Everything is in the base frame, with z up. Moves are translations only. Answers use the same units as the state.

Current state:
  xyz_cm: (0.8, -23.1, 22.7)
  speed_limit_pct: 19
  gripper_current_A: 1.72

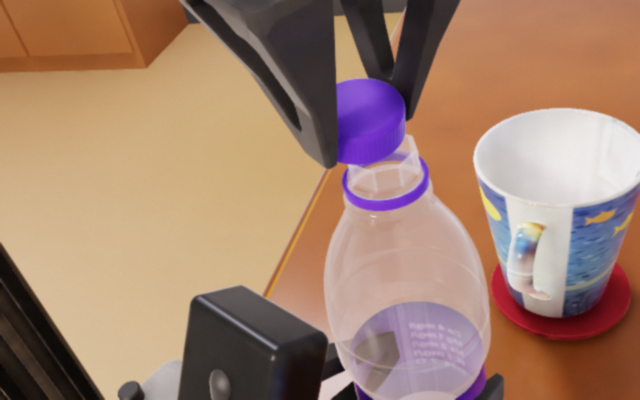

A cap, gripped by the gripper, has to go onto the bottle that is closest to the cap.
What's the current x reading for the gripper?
0.8 cm

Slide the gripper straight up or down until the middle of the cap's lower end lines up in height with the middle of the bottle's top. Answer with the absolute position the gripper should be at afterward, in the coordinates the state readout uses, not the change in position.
(0.8, -23.1, 22.2)

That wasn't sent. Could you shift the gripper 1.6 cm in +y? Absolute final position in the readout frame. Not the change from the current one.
(0.8, -21.5, 22.7)
